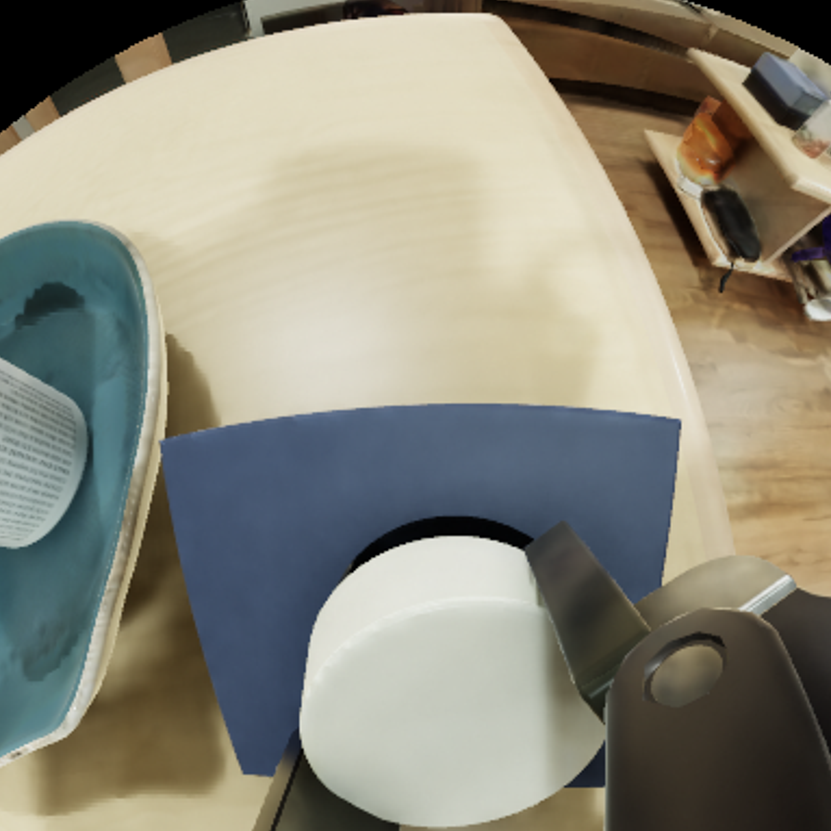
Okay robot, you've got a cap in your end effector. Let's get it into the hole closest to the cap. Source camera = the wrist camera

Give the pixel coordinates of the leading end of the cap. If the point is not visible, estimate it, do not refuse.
(448,663)

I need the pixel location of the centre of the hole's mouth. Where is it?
(456,646)

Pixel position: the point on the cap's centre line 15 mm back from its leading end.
(461,730)

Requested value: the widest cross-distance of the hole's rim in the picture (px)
262 px

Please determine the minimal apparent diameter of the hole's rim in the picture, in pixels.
232 px

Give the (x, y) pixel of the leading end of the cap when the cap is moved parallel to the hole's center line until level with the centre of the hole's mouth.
(451,645)

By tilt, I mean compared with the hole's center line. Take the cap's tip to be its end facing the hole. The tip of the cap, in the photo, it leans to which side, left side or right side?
left

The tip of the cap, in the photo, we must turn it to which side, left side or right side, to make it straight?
right

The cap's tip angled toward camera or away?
toward

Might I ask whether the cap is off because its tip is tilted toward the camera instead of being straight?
Yes
